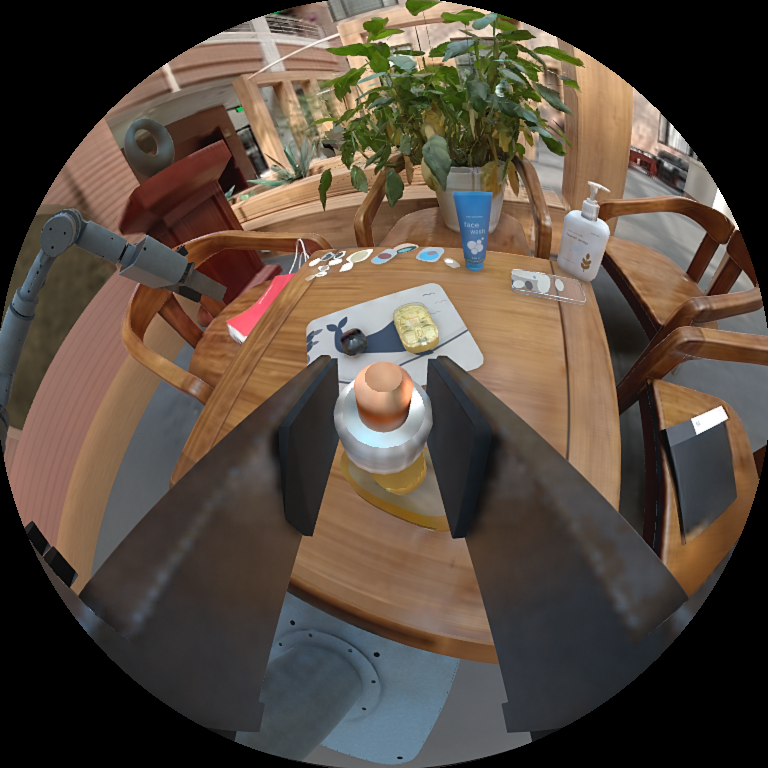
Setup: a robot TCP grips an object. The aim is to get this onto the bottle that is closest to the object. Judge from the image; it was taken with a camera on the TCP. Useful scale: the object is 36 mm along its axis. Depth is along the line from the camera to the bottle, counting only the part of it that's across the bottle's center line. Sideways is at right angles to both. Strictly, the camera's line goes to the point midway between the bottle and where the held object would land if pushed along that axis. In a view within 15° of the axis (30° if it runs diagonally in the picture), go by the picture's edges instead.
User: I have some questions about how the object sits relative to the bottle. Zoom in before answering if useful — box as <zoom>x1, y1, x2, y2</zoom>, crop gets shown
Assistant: <zoom>290, 340, 490, 540</zoom>
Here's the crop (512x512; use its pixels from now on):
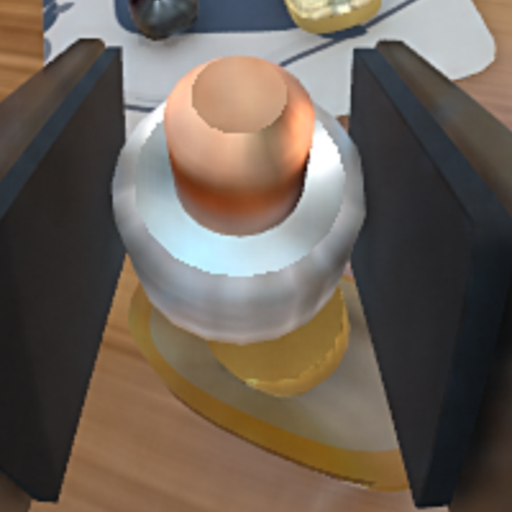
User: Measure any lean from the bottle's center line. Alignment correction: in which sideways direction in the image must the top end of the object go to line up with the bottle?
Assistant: Left
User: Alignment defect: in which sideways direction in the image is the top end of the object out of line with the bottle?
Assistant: Right
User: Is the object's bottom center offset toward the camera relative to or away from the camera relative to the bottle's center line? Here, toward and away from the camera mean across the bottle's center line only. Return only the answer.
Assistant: Away
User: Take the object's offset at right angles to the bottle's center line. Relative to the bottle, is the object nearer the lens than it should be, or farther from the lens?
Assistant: Farther
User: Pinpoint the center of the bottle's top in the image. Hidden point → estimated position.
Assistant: (271, 311)
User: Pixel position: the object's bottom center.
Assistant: (239, 239)
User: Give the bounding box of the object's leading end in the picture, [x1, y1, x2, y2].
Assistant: [132, 145, 347, 344]
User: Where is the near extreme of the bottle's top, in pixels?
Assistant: (309, 370)
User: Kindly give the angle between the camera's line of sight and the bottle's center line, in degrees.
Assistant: 19
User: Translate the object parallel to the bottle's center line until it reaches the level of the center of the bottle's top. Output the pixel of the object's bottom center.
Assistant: (270, 290)
